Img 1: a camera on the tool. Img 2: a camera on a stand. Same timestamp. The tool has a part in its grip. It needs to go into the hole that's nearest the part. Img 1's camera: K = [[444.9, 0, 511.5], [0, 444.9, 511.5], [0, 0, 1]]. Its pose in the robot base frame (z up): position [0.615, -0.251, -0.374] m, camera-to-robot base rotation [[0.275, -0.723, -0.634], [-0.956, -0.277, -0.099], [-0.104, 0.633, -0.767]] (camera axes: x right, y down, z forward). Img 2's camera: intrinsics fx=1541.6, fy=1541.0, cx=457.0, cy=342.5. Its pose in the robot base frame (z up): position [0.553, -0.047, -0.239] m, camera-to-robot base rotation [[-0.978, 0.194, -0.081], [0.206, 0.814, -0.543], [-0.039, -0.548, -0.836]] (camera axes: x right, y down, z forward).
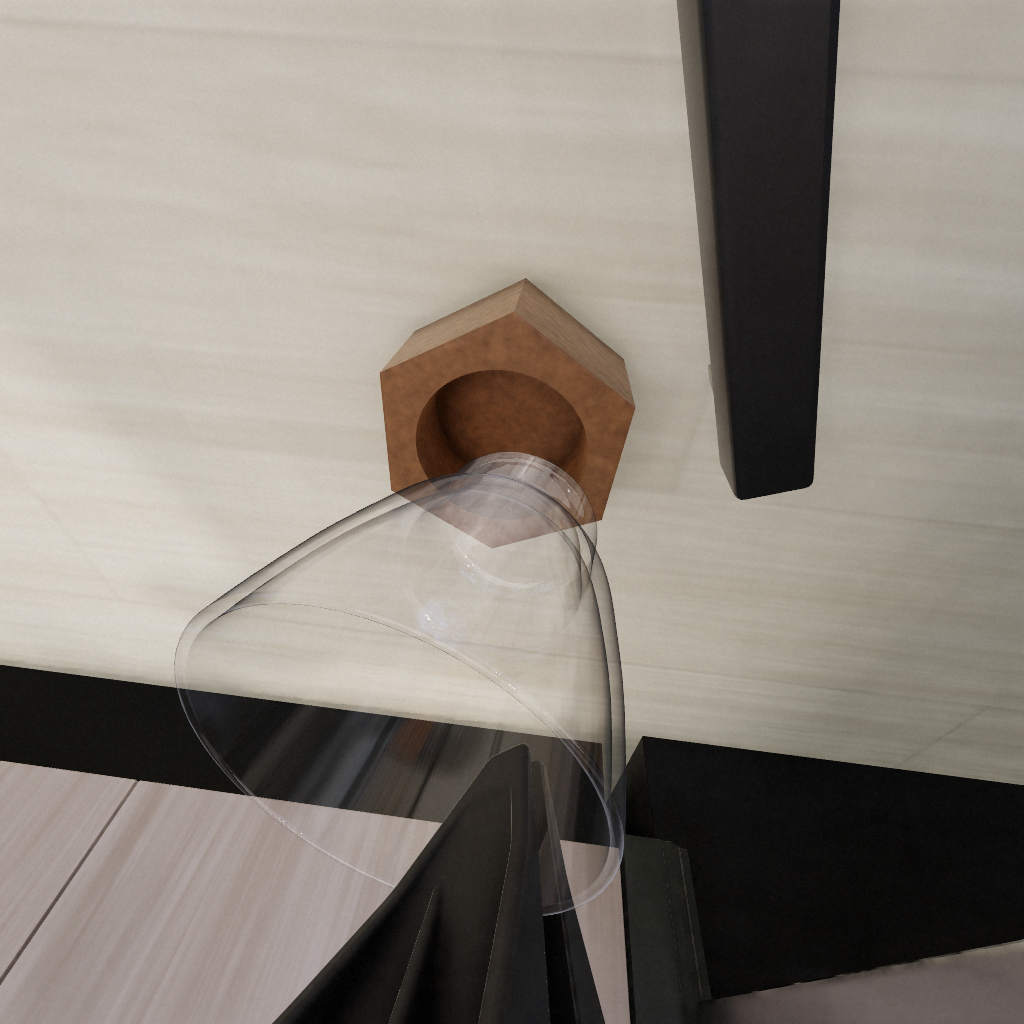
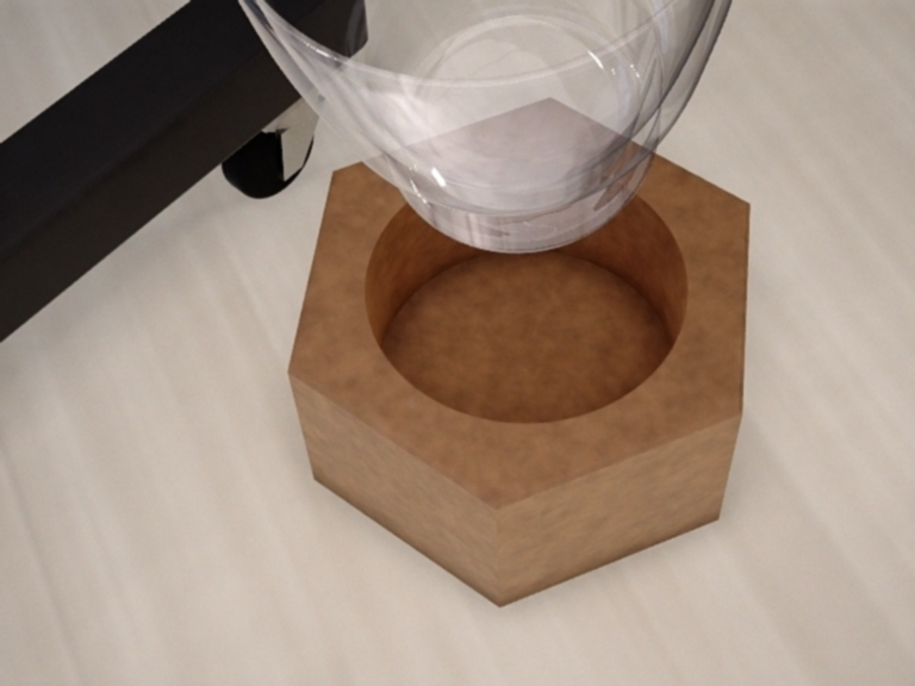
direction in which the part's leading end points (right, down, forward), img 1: [0.27, -0.47, 0.84]
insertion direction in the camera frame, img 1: [0.10, -0.63, 0.77]
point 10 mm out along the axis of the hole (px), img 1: (497, 466)
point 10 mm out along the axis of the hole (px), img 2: (525, 259)
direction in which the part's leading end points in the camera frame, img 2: [0.11, 0.33, 0.94]
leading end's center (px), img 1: (517, 524)
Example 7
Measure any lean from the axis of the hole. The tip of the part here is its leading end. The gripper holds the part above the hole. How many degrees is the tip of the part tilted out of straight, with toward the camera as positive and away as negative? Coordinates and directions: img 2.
-14°
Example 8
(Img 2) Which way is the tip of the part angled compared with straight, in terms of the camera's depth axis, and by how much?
Away from the camera, 14°
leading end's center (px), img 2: (521, 130)
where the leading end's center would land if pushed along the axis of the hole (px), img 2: (522, 240)
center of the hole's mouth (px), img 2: (525, 283)
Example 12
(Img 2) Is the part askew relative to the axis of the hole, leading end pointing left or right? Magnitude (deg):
4° right
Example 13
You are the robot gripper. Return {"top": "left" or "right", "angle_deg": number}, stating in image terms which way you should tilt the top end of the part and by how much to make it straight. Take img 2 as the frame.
{"top": "right", "angle_deg": 4}
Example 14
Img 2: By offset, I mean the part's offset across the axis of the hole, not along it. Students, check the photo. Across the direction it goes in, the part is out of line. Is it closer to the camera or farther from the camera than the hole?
Farther
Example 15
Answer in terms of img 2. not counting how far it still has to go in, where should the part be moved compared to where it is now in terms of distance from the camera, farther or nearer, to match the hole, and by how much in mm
nearer, 13 mm
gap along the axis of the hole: 41 mm
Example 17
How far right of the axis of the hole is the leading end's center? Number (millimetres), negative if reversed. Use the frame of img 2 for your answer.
-1
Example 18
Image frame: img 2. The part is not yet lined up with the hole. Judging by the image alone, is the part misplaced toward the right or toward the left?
Toward the left
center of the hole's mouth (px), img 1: (500, 453)
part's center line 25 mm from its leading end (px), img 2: (512, 75)
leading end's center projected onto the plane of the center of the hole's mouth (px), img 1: (526, 465)
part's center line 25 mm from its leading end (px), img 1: (498, 560)
